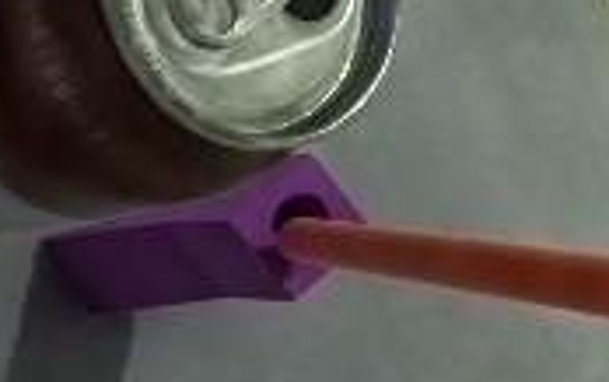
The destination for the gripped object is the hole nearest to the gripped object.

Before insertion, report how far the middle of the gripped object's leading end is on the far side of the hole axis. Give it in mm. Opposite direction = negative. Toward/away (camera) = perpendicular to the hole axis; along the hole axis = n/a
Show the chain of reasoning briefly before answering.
Leading end at [297, 238], hole at [301, 221]
Gap along the axis ≈ 4.0 mm
Pushed straight in, it lands at [288, 238]
Its miss has a component of 11.2 px nearer to the camera
Scale that way ≈ 5.29 px/mm
Offset = 11.2 / 5.29 = 2.1 mm
=> -2.1
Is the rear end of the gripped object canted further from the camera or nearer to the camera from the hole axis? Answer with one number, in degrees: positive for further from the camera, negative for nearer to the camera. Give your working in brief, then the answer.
Leading end at [297, 238]
50 mm back along its center line: [402, 254]
If it were straight, that would be at [429, 237]
The difference has a component of 24.9 px nearer to the camera
At about 5.73 px/mm, that's 24.9 / 5.73 = 4.3 mm
Its rear end leans asin(4.3 / 50) = 5° that way, so its leading end points further from the camera
=> -5
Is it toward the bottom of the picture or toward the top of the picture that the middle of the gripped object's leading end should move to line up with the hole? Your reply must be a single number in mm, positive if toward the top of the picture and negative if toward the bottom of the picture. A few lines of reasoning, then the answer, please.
Leading end at [297, 238], hole at [301, 221]
Gap along the axis ≈ 4.0 mm
Pushed straight in, it lands at [288, 238]
Its miss has a component of 16.6 px toward the bottom of the picture
Scale that way ≈ 5.3 px/mm
Offset = 16.6 / 5.3 = 3.1 mm
=> 3.1
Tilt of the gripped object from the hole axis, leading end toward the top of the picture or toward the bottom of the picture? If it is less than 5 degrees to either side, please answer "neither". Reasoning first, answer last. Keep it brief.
Leading end at [297, 238]
50 mm back along its center line: [402, 254]
If it were straight, that would be at [429, 237]
The difference has a component of 16.1 px toward the bottom of the picture
At about 6.14 px/mm, that's 16.1 / 6.14 = 2.6 mm
Its rear end leans asin(2.6 / 50) = 3° that way, so its leading end points toward the top of the picture
=> neither
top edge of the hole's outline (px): [304, 193]
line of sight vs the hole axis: 24 degrees
